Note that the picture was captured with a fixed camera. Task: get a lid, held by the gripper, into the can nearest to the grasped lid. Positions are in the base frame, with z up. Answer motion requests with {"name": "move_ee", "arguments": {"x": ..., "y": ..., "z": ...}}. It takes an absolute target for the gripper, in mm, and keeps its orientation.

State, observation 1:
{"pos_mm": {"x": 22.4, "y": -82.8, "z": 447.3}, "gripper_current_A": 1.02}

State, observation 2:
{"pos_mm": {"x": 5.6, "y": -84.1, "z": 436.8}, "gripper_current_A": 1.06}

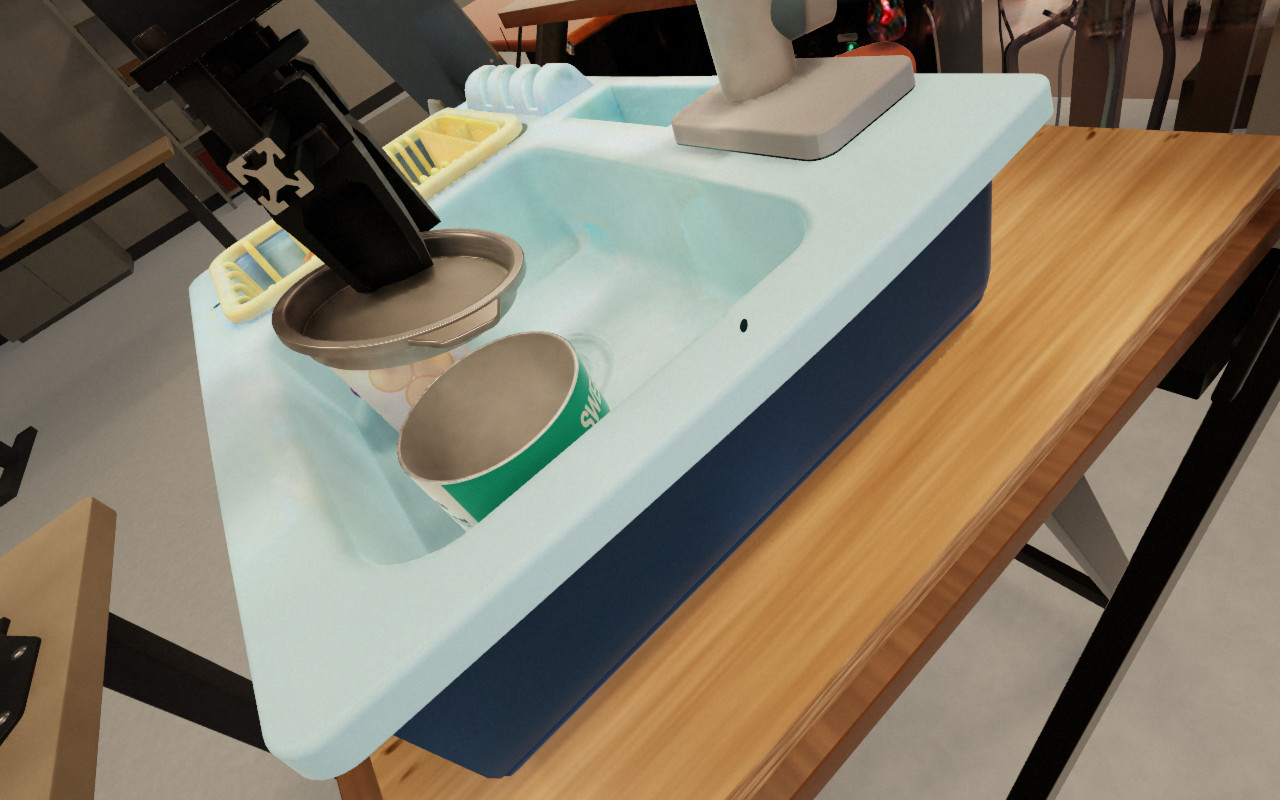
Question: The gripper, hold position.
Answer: {"name": "move_ee", "arguments": {"x": 5.6, "y": -84.1, "z": 436.8}}

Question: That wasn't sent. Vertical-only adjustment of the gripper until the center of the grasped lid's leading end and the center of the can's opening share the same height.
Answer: {"name": "move_ee", "arguments": {"x": 5.6, "y": -84.1, "z": 402.2}}

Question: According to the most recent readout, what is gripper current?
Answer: 1.06 A
